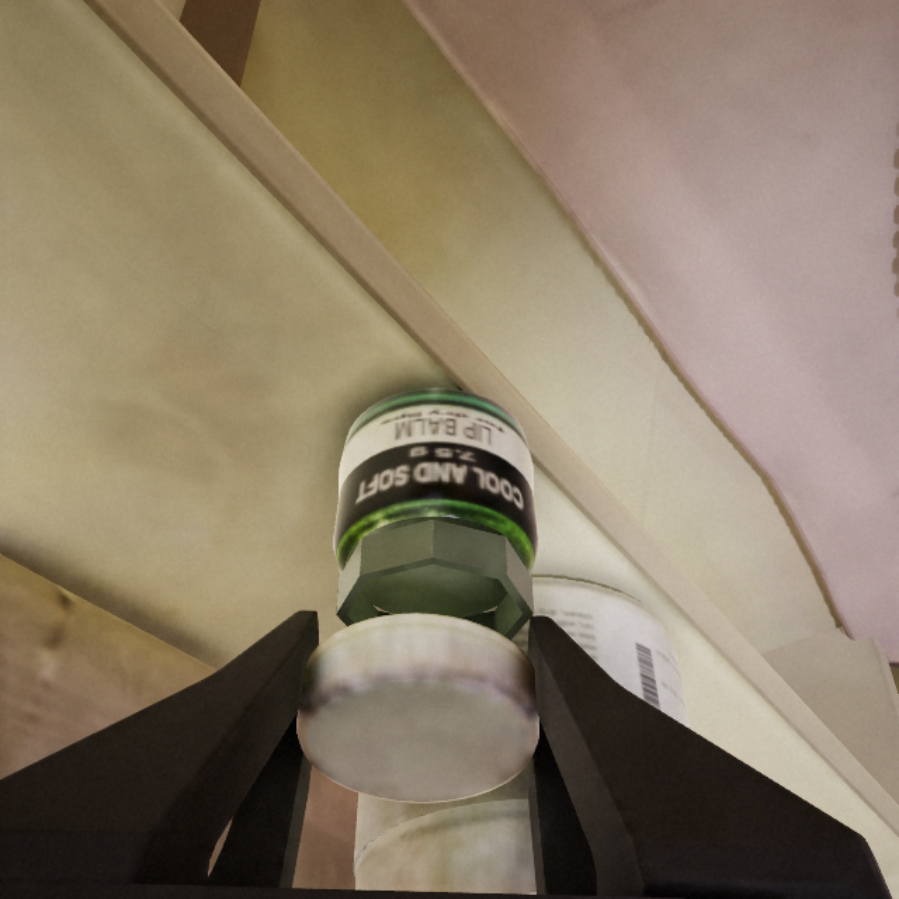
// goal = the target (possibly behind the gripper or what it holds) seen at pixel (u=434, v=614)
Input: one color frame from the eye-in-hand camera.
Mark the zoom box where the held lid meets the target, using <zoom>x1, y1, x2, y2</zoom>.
<zoom>250, 490, 630, 870</zoom>
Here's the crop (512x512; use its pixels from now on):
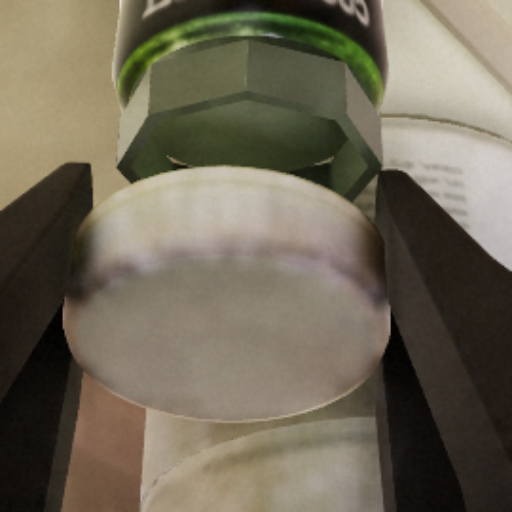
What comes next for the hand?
Swing the held lid's tail end 7 degrees further from the camera, pivoting on its leading end. Shift the held lid 0.19 cm to the right and 0.57 cm nearer to the camera. Then push it straight on.
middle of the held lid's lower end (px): (229, 264)
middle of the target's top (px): (249, 167)
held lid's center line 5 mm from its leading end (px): (227, 306)
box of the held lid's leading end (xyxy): [70, 163, 388, 351]
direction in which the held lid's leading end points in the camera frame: [0.01, -0.68, 0.73]
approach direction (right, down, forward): [0.00, -0.76, 0.65]
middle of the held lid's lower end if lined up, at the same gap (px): (248, 237)
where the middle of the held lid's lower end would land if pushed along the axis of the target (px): (230, 195)
